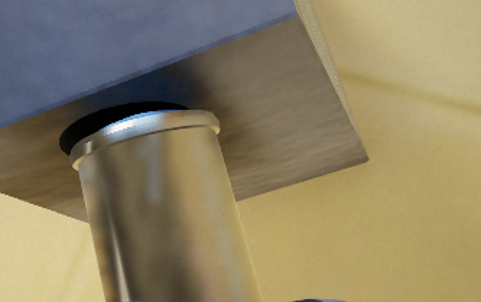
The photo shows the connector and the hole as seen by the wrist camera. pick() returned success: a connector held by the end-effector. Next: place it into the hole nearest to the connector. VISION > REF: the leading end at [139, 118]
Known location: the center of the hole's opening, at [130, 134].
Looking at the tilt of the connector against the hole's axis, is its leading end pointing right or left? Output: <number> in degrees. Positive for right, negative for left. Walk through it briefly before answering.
Leading end at [139, 118]
20 mm back along its center line: [172, 251]
If it were straight, that would be at [162, 249]
The difference has a component of 10.3 px right
At about 7.18 px/mm, that's 10.3 / 7.18 = 1.4 mm
Its rear end leans asin(1.4 / 20) = 4° that way, so its leading end points left
Final answer: -4
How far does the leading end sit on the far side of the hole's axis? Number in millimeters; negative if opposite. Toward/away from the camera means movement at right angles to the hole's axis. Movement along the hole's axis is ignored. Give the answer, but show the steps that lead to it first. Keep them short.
Leading end at [139, 118], hole at [130, 134]
Gap along the axis ≈ 1.7 mm
Pushed straight in, it lands at [138, 108]
Its miss has a component of 24.6 px to the near side
Scale that way ≈ 2.6 px/mm
Offset = 24.6 / 2.6 = 9.5 mm
Final answer: -9.5
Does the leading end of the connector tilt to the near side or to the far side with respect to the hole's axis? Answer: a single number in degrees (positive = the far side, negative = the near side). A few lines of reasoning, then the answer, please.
If it were straight, the connector would be seen about 65° from end-on
It's seen about 76° from end-on
Its rear end leans 76 - 65 = 11° to the far side, so its leading end points to the near side
Final answer: -11
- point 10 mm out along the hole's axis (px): [140, 192]
